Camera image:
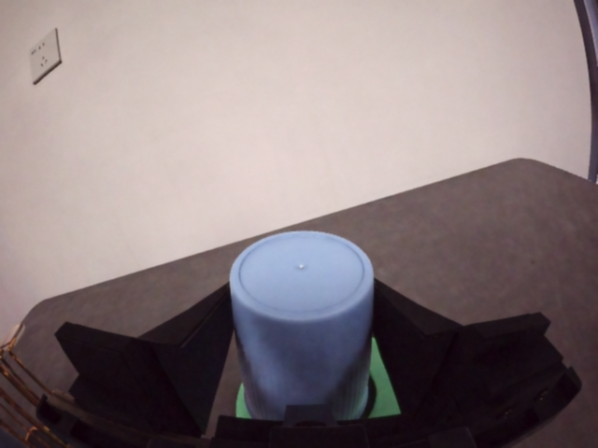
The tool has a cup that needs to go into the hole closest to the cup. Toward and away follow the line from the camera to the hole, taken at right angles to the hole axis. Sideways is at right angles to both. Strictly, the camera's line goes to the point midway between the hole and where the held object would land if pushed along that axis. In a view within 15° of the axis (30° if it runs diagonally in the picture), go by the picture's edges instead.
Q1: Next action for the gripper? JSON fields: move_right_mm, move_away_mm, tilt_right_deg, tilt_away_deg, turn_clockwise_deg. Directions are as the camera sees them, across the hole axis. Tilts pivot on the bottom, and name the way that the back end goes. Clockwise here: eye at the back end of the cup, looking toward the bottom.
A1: {"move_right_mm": 6.2, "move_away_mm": 4.2, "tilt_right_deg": -11, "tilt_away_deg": 6, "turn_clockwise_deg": 0}
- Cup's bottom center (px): [305, 388]
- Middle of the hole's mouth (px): [317, 393]
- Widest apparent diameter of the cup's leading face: 123 px
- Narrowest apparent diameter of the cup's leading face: 103 px
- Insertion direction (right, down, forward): [0.25, 0.87, 0.42]
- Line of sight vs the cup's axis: 26 deg
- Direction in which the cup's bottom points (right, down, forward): [0.04, 0.89, 0.46]
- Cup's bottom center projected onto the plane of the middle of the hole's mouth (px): [312, 400]
